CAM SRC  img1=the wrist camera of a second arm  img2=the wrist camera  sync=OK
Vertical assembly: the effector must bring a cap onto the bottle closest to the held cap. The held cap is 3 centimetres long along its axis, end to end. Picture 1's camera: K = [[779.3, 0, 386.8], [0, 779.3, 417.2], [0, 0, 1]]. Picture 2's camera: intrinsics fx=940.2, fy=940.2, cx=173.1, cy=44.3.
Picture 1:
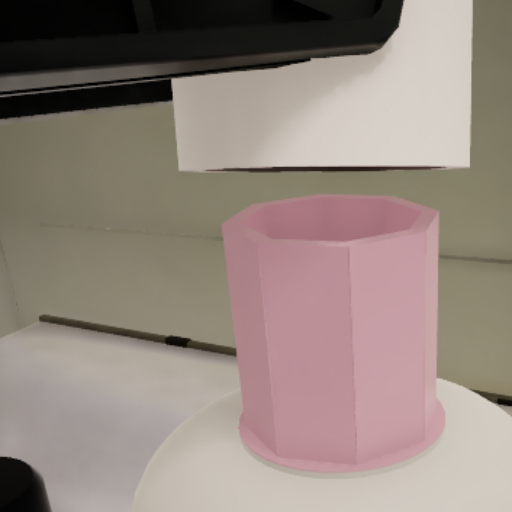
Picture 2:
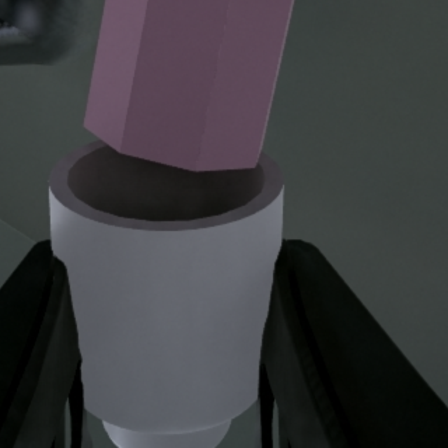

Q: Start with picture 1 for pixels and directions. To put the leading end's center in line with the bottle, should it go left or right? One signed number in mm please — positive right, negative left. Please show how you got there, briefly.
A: Leading end at (326, 169), bottle at (330, 216)
Gap along the axis ≈ 4.0 mm
Pushed straight on, it lands at (328, 217)
Its miss has a component of 2.0 px left
Scale that way ≈ 11.76 px/mm
Offset = 2.0 / 11.76 = 0.2 mm
Answer: 0.2

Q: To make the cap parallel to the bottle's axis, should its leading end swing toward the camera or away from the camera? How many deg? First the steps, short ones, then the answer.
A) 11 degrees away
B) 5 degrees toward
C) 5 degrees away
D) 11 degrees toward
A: If it were straight, the cap would be seen about 80° from end-on
It's seen about 91° from end-on
Its tail end leans 91 - 80 = 11° away from the camera, so its leading end points toward the camera
Answer: A

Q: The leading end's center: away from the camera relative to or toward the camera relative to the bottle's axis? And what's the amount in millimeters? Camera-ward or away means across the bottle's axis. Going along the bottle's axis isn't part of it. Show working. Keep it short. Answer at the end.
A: Picture 1: leading end at (326, 169), bottle at (330, 216)
Picture 2: leading end at (166, 174), bottle at (175, 137)
Let g be the gap along the axis, d the offset away from picture 1's camera, and s the offset to the right in picture 1
s ≈ -0.2 mm
In picture 1 it looks 3.8 mm out along the axis: 0.97 g + 0.23 d = 3.8
In picture 2 it looks -0.2 mm across the axis (right is positive): 0.93 d - 0.36 s = -0.2
Solving: g = 4.0 mm, d = -0.3 mm
Answer: toward, 0.3 mm

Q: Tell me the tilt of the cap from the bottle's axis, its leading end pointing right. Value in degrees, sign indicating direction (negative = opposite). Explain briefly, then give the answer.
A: Leading end at (326, 169)
10 mm back along its center line: (321, 36)
If it were straight, that would be at (318, 34)
The difference has a component of 3.1 px right
At about 12.88 px/mm, that's 3.1 / 12.88 = 0.2 mm
Its tail end leans asin(0.2 / 10) = 1° that way, so its leading end points left
Answer: -1
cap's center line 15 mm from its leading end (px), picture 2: (166, 305)
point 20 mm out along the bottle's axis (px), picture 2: (140, 317)
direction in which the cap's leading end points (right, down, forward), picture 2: [0.00, -0.96, -0.29]
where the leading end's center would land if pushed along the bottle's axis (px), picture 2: (173, 138)

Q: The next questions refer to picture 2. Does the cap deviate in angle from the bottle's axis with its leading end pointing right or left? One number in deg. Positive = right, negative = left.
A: -10

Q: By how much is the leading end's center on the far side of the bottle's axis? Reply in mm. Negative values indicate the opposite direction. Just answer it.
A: -0.2
